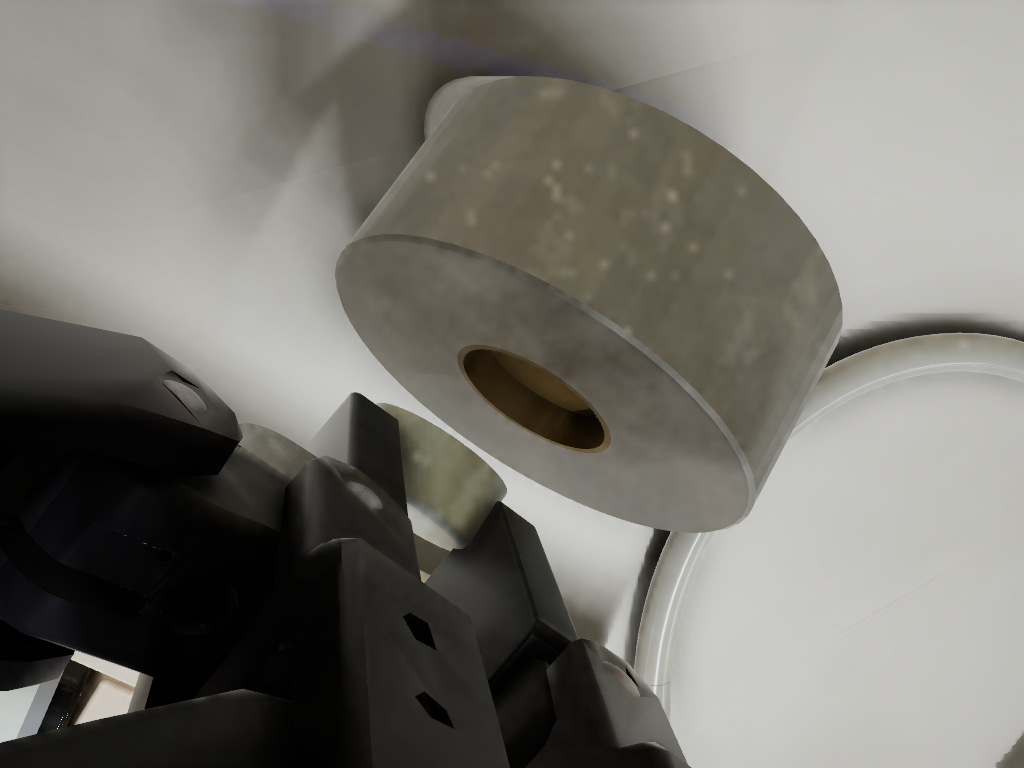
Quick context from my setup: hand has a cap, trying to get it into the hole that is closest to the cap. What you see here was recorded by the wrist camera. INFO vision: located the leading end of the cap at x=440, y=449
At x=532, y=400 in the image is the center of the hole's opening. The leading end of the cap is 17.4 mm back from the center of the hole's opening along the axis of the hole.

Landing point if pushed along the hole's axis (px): x=504, y=350
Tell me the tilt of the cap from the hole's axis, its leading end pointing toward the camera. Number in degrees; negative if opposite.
+3
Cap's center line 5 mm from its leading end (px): x=419, y=479
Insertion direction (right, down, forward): [0.51, -0.79, 0.36]
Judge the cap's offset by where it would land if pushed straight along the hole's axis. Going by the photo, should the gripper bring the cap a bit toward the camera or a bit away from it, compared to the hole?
A bit away from the camera, 11 mm.
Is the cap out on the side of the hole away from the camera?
No
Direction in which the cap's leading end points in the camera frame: [0.53, -0.80, 0.30]
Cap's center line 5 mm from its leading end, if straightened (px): x=420, y=479
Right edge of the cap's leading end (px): x=506, y=493
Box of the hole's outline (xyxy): [463, 349, 604, 448]
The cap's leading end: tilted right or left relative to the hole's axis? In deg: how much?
1° right
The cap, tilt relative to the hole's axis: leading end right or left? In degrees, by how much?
1° right
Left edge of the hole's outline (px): x=464, y=356
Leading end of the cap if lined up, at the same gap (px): x=473, y=495
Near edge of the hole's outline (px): x=550, y=375
